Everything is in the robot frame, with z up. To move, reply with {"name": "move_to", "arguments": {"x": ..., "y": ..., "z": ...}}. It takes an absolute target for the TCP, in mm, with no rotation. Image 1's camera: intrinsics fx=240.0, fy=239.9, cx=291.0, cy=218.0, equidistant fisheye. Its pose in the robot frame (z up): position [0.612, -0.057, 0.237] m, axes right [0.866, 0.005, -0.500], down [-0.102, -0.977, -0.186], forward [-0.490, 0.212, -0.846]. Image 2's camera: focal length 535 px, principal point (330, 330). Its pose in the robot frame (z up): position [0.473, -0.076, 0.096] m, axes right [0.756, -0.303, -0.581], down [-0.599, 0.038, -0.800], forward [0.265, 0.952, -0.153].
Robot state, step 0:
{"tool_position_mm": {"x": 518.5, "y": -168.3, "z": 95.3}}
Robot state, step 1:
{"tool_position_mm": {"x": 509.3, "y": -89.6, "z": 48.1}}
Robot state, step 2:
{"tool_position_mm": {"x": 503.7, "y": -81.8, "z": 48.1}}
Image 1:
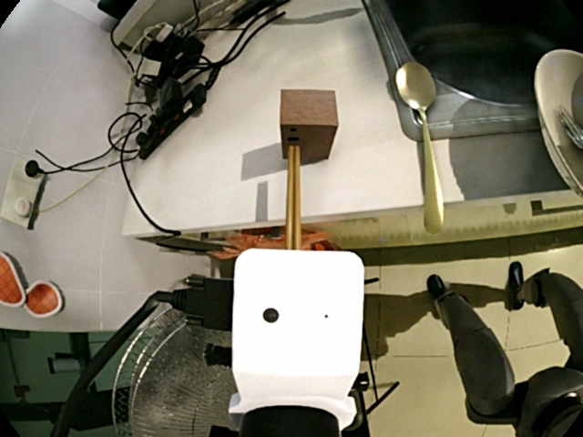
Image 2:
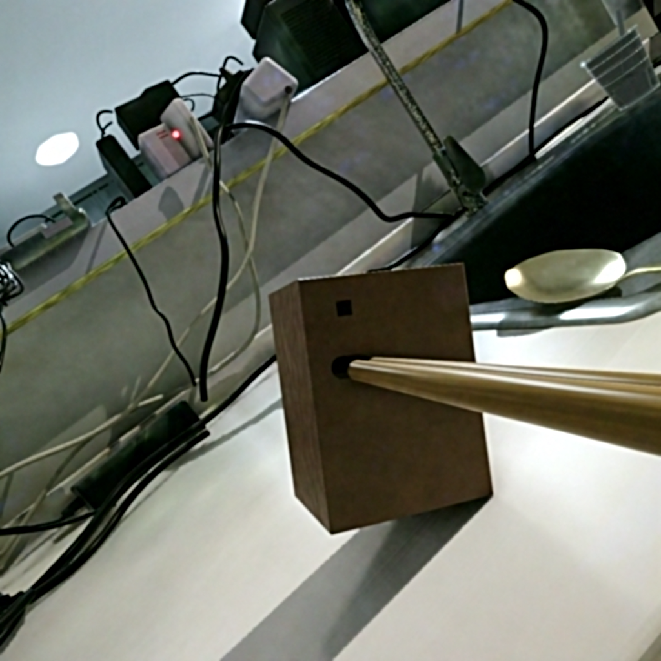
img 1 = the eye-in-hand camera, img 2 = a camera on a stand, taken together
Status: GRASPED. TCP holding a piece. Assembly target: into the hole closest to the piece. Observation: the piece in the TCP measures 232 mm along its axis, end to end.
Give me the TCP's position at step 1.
{"x": 509.3, "y": -89.6, "z": 48.1}
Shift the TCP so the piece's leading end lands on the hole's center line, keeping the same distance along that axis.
{"name": "move_to", "arguments": {"x": 503.4, "y": -81.8, "z": 48.9}}
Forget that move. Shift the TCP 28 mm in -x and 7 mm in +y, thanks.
{"name": "move_to", "arguments": {"x": 475.7, "y": -74.8, "z": 48.1}}
